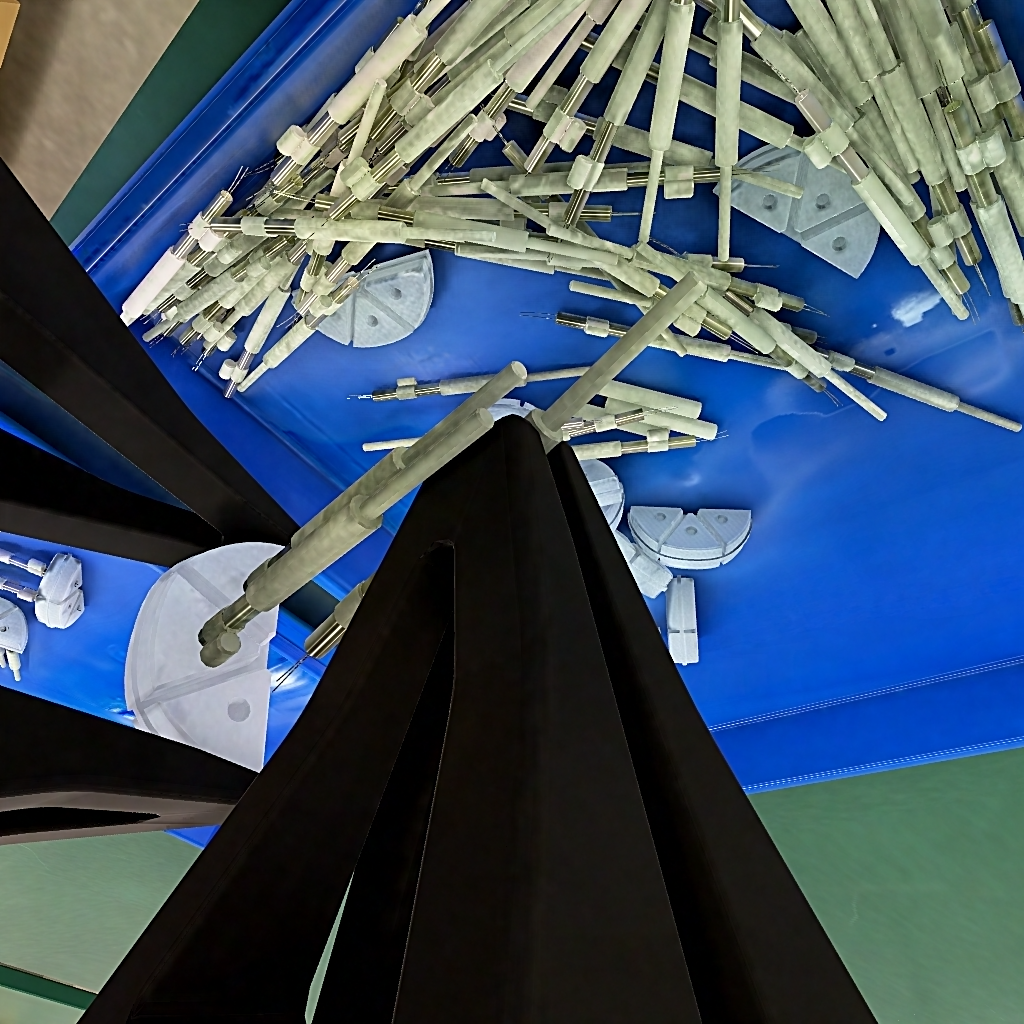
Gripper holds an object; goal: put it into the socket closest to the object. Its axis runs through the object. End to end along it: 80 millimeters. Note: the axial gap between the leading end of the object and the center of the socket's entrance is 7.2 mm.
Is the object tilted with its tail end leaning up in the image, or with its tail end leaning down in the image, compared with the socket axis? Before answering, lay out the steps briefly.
Leading end at [274, 686]
50 mm back along its center line: [494, 475]
If it were straight, that would be at [506, 540]
The difference has a component of 63.2 px up in the image
At about 9.16 px/mm, that's 63.2 / 9.16 = 6.9 mm
Its tail end leans asin(6.9 / 50) = 8° that way, so its leading end points down in the image
So: Up

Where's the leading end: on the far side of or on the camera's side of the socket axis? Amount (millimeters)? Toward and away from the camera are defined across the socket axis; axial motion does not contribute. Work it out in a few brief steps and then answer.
Leading end at [274, 686], socket at [237, 709]
Gap along the axis ≈ 7.2 mm
Pushed straight in, it lands at [251, 701]
Its miss has a component of 16.3 px away from the camera
Scale that way ≈ 6.32 px/mm
Offset = 16.3 / 6.32 = 2.6 mm
So: 2.6 mm to the far side

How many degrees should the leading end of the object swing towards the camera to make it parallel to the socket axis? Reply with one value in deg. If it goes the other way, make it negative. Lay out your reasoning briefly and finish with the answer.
If it were straight, the object would be seen about 33° from end-on
It's seen about 40° from end-on
Its tail end leans 40 - 33 = 7° away from the camera, so its leading end points towards the camera
So: -7

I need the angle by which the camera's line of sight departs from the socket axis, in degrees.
30

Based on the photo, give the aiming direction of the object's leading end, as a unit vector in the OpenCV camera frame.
[-0.65, 0.59, 0.49]
